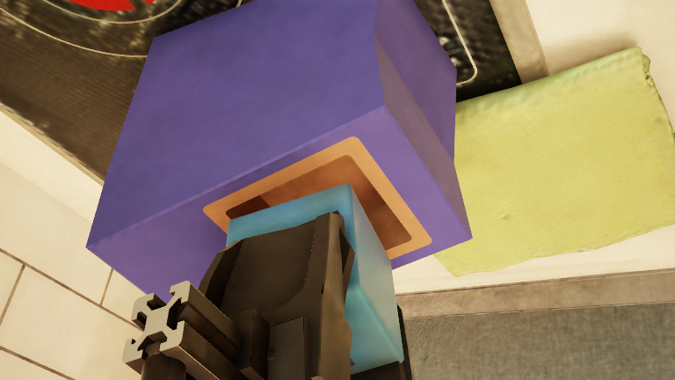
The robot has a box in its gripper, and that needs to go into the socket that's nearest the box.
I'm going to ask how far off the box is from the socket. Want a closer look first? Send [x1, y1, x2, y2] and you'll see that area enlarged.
[110, 50, 440, 380]
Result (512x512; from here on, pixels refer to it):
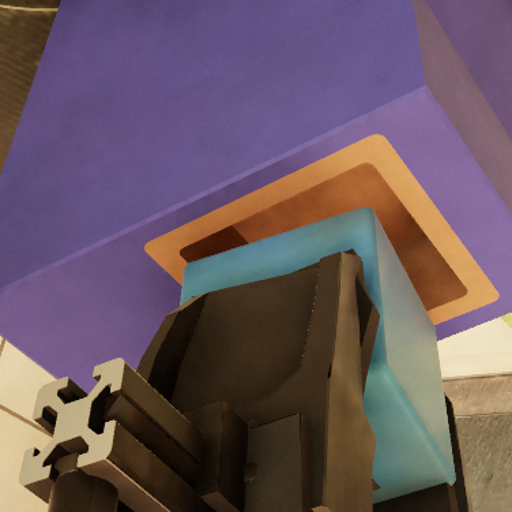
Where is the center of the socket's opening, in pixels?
(327, 272)
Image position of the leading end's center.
(313, 295)
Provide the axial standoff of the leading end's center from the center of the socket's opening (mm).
4.8 mm
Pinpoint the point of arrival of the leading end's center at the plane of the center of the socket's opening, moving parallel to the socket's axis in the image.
(313, 272)
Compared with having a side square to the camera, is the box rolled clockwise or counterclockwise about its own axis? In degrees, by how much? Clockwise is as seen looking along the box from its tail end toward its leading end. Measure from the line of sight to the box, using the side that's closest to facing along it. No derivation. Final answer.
counterclockwise, 22 degrees
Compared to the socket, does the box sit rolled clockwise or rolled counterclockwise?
clockwise
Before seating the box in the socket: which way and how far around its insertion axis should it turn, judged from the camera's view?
counterclockwise 8°
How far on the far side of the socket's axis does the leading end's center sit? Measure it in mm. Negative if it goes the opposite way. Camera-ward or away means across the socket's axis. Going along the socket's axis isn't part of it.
-0.1
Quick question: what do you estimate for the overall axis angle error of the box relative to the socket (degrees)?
0 degrees
